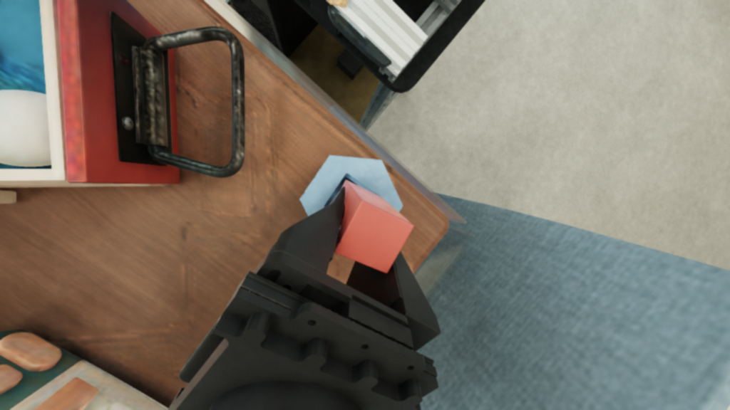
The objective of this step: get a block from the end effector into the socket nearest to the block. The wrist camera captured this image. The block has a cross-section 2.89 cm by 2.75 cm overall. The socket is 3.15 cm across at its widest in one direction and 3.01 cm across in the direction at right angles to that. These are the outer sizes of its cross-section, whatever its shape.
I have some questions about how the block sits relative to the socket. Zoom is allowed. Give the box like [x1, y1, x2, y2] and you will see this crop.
[290, 150, 420, 280]
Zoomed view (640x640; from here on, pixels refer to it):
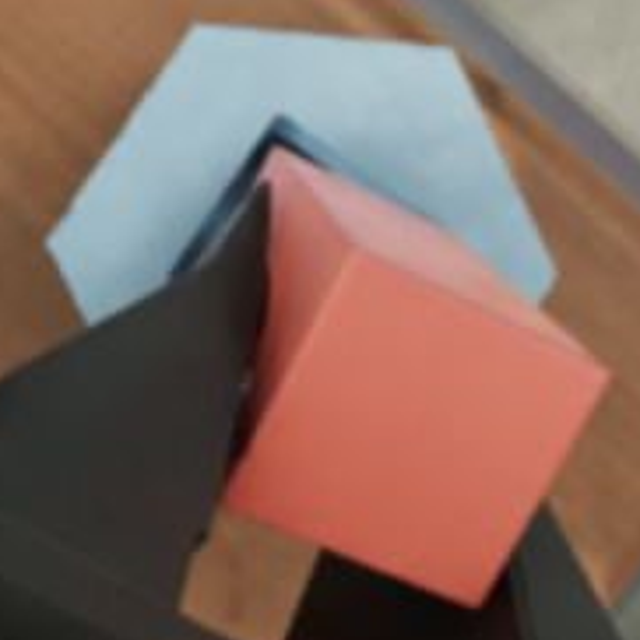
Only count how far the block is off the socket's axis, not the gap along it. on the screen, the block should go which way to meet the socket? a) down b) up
b
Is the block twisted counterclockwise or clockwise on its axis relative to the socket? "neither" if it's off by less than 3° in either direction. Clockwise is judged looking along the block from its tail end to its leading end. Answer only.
counterclockwise
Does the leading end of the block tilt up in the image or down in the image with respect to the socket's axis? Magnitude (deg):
up, 11°
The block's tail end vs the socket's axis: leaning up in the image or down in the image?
down
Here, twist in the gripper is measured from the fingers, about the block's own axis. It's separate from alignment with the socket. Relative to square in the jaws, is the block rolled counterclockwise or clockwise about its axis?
counterclockwise
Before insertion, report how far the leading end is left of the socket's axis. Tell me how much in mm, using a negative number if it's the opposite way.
-0.7
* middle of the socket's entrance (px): (310, 260)
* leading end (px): (320, 277)
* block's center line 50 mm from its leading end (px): (396, 401)
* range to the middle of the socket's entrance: 18.3 cm
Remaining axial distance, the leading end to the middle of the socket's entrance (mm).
Hard to tell when looking along the axis: about 4 to 24 mm. A look from the side would help.
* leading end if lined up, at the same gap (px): (315, 262)
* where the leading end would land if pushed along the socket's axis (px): (315, 274)
